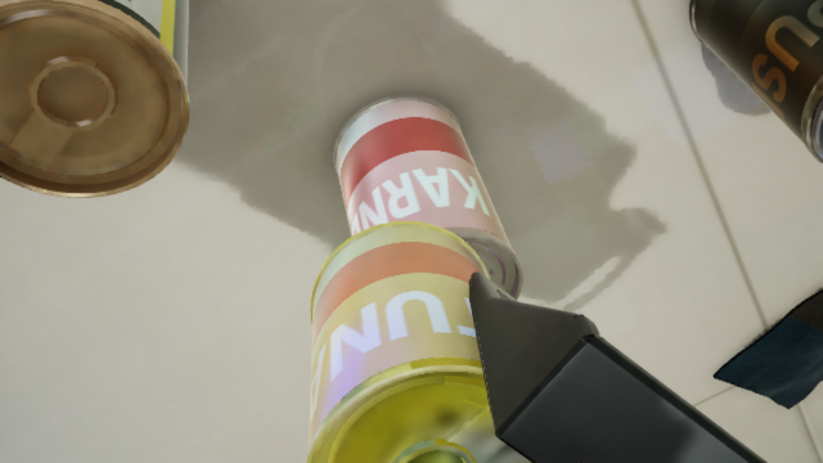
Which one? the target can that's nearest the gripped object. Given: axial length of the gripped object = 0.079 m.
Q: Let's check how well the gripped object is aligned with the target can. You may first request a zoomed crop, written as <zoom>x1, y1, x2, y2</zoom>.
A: <zoom>150, 23, 590, 463</zoom>
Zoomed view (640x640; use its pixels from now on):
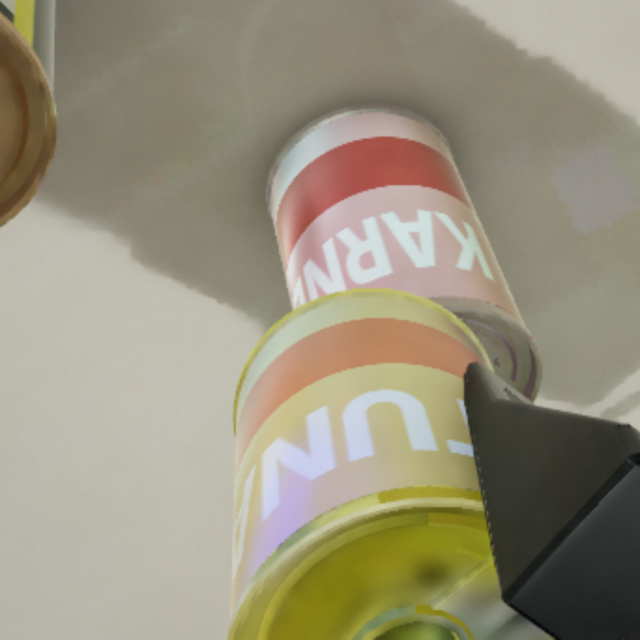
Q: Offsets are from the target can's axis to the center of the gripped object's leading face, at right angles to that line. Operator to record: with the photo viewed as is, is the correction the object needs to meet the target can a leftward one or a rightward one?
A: Rightward
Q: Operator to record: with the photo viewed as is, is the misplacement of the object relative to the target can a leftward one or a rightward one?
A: Leftward
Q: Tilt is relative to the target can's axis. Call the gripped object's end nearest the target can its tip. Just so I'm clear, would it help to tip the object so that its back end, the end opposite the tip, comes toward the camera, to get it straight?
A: No
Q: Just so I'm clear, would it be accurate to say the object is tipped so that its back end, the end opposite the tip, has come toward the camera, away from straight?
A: Yes
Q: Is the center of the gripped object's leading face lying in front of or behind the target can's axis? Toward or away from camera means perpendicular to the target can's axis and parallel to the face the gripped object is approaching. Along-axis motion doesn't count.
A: In front
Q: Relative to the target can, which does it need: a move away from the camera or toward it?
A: away
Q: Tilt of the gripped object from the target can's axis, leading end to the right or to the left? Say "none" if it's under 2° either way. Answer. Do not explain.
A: none
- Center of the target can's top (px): (429, 396)
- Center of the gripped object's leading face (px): (366, 410)
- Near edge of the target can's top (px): (407, 314)
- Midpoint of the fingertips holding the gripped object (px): (428, 528)
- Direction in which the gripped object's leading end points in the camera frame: [-0.10, -0.37, 0.92]
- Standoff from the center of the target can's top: 17.2 mm
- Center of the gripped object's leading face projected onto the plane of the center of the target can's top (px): (351, 352)
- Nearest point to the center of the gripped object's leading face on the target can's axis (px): (447, 453)
